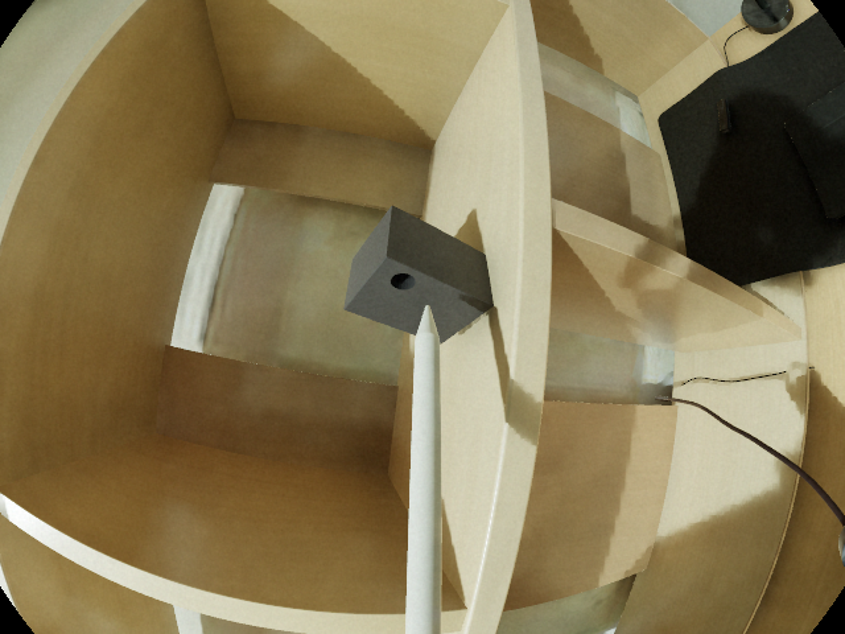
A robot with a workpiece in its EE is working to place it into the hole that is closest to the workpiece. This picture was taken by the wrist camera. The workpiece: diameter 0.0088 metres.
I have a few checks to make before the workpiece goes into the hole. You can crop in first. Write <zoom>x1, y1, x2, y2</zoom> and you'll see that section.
<zoom>360, 210, 500, 350</zoom>
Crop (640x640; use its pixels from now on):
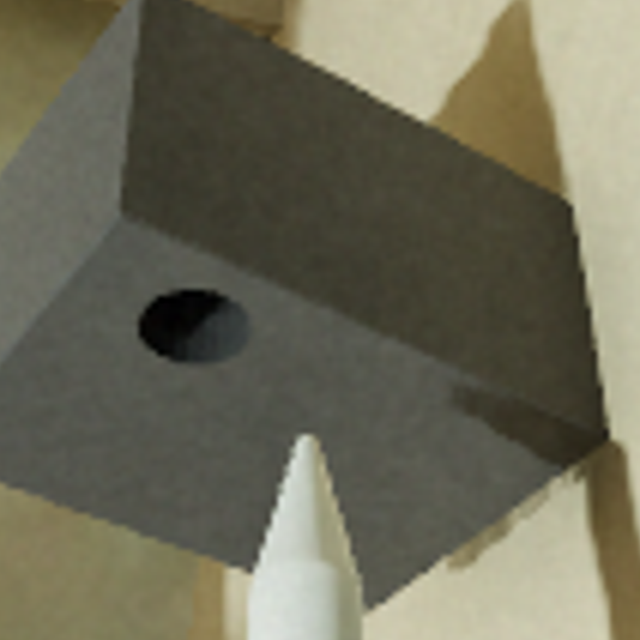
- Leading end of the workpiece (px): [307, 439]
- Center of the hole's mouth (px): [195, 328]
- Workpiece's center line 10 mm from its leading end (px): [306, 527]
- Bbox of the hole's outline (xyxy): [138, 289, 253, 365]
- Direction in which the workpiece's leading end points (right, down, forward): [0.02, -0.74, 0.67]

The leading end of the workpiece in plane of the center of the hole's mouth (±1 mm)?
No
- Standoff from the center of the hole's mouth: 14 mm
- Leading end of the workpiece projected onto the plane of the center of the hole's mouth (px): [306, 317]

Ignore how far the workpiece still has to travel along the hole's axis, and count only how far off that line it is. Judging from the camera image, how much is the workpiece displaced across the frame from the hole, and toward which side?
10 mm toward the right

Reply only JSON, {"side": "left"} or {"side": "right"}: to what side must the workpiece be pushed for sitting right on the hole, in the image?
{"side": "left"}

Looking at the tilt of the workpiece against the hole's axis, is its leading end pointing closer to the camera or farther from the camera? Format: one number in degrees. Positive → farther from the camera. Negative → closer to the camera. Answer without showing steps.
7

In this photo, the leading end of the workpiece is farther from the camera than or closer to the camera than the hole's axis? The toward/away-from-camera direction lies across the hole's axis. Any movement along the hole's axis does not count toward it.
Closer

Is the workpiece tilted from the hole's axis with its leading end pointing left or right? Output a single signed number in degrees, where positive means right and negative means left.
1
